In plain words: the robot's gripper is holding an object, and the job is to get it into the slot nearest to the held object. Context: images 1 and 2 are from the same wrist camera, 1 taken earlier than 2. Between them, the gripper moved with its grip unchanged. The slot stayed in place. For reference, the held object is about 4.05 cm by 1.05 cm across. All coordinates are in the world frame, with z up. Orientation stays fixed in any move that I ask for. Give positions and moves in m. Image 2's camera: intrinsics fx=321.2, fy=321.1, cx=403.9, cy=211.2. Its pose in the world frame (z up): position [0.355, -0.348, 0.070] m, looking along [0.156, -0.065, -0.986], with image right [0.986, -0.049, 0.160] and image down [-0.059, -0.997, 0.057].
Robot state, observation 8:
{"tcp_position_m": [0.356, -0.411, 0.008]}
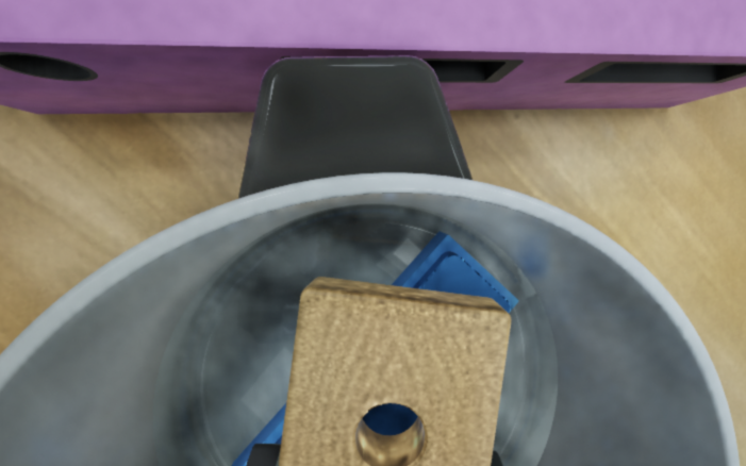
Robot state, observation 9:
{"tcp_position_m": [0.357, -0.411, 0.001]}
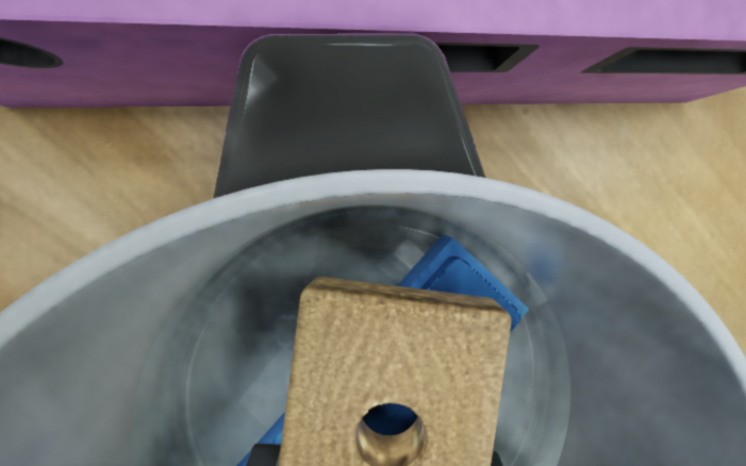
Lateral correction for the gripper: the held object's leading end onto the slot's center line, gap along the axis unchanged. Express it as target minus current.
[0.002, 0.000, 0.000]
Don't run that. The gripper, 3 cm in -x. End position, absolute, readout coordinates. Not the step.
[0.327, -0.411, 0.001]
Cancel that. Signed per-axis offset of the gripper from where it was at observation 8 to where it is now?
[0.001, 0.000, -0.007]
